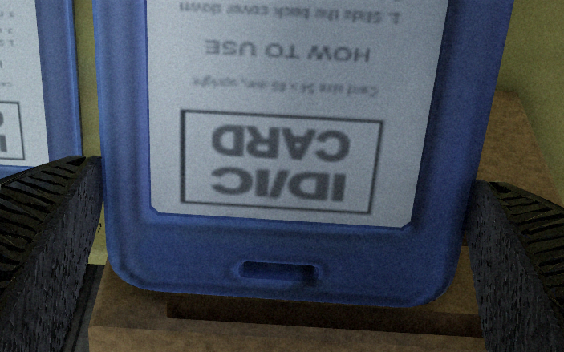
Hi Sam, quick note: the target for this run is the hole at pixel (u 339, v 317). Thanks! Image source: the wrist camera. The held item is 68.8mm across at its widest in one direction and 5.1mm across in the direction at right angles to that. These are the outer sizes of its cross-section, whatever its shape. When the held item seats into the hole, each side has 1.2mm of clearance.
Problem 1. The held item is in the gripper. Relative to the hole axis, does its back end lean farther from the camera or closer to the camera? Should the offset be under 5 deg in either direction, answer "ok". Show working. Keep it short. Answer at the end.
If it were straight, the held item would be seen about 52° from end-on
It's seen about 51° from end-on
Its back end leans 52 - 51 = 1° closer to the camera, so its leading end points farther from the camera
Answer: ok
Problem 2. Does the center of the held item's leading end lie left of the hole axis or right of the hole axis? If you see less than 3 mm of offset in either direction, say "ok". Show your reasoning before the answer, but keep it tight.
Leading end at (276, 294), hole at (339, 317)
Gap along the axis ≈ 3.3 mm
Pushed straight in, it lands at (275, 307)
Its miss has a component of 64.3 px left
Scale that way ≈ 4.9 px/mm
Offset = 64.3 / 4.9 = 13.1 mm
Answer: Left
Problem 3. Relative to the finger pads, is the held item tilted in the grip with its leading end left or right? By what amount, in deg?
0 deg
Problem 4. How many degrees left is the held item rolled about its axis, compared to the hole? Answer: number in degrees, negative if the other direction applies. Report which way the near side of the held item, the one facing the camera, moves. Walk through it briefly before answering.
Across its leading end, its midline runs from (130, 285) to (425, 304)
Matched to the hole, that would run from (130, 286) to (425, 303)
So it's rolled about 1° left
Answer: 1
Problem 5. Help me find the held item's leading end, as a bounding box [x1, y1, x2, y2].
[128, 277, 426, 312]
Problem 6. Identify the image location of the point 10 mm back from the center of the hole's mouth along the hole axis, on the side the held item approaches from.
(344, 277)
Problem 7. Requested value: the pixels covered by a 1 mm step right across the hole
4.9
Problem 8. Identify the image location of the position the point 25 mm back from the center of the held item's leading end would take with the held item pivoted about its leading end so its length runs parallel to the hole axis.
(284, 190)
